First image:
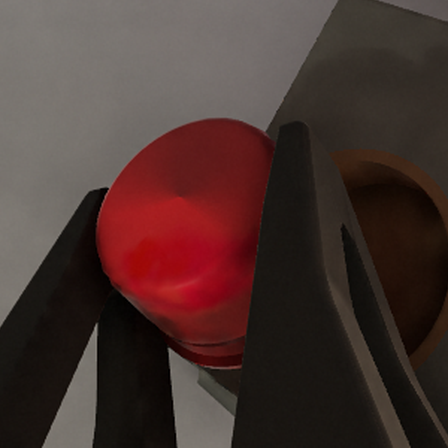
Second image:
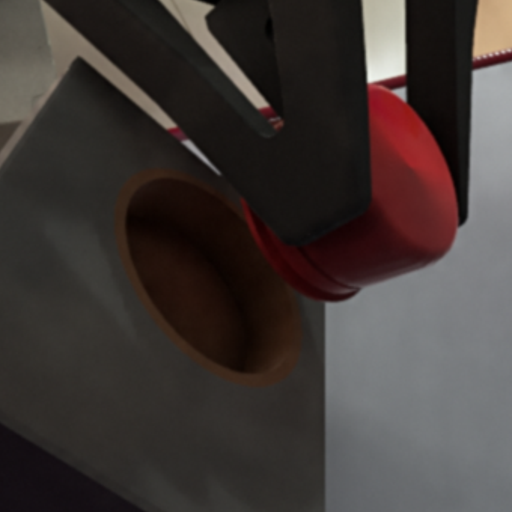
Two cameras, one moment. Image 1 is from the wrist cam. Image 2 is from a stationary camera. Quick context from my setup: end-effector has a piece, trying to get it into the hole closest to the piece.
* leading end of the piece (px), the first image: (248, 271)
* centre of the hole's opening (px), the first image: (339, 269)
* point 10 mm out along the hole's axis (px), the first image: (311, 254)
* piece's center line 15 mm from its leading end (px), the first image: (201, 220)
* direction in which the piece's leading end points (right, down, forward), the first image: [0.42, 0.55, 0.72]
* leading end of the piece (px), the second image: (304, 211)
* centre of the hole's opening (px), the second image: (215, 270)
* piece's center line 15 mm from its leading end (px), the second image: (377, 178)
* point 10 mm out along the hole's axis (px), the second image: (256, 239)
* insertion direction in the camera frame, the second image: [-0.67, 0.55, 0.50]
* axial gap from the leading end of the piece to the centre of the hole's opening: 16.4 mm
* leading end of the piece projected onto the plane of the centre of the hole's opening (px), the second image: (238, 260)
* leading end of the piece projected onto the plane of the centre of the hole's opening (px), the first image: (299, 293)

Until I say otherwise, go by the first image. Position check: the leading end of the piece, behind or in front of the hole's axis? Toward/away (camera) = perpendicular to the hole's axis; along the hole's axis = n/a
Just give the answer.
behind

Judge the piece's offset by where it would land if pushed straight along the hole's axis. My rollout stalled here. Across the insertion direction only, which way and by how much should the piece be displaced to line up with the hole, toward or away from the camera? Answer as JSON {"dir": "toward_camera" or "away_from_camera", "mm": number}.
{"dir": "toward_camera", "mm": 5.0}

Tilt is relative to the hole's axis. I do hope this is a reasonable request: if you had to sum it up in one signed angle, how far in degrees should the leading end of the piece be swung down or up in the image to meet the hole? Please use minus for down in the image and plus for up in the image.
+14°

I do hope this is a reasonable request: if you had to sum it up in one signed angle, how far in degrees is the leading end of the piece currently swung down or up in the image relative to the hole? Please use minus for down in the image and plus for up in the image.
-14°

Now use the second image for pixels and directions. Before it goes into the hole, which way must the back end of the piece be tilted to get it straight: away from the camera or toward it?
The back end must be tilted 11° away from the camera.

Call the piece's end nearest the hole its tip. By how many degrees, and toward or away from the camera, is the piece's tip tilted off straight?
11 degrees, away from the camera.
